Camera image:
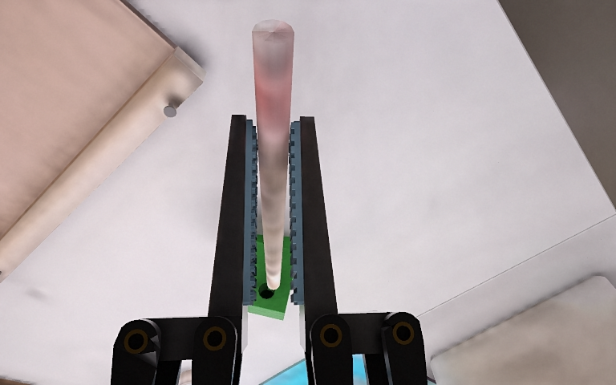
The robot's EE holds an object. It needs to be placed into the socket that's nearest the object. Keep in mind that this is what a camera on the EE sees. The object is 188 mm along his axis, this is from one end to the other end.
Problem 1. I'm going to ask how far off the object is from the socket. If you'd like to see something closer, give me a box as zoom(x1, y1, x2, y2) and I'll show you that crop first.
zoom(220, 240, 320, 340)
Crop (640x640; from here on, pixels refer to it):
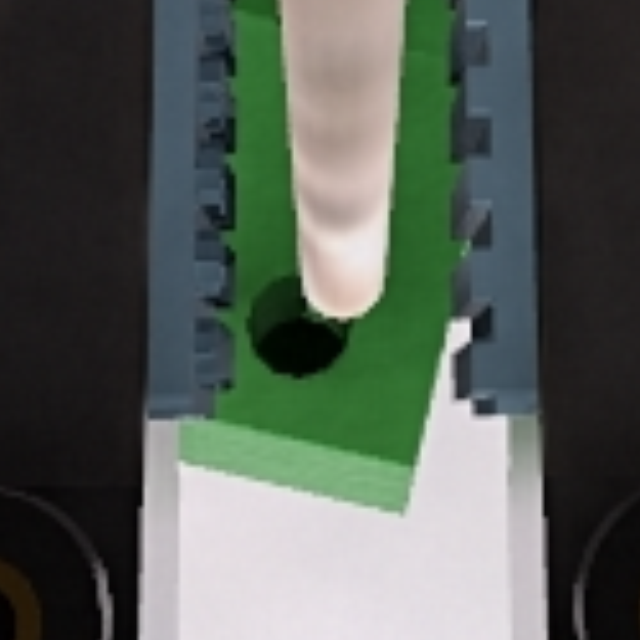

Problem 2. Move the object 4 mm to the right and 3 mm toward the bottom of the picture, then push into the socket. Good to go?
Not yet. That move goes the wrong way. Swing the object's back end 6° toward the bottom of the picture, pivoting on its leading end. Shift the object 4 mm to the left and 3 mm toward the bottom of the picture. Then guide it straight in.

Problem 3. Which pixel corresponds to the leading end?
(343, 279)

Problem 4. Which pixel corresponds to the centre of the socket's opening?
(299, 324)

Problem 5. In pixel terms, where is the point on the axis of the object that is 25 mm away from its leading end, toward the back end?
(342, 186)

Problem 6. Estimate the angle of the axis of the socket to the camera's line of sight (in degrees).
13

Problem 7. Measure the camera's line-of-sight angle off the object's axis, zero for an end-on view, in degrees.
20

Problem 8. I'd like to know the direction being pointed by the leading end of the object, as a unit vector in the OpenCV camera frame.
[-0.07, 0.55, 0.83]

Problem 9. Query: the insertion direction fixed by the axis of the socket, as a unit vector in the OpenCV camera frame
[-0.09, 0.45, 0.89]

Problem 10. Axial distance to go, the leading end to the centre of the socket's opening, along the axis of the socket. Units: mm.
Unclear when looking along the axis: probably 0 to 16 mm. A look from the side would settle it.

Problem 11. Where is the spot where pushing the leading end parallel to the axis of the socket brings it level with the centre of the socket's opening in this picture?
(342, 296)

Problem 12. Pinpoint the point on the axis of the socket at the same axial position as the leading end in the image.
(299, 308)
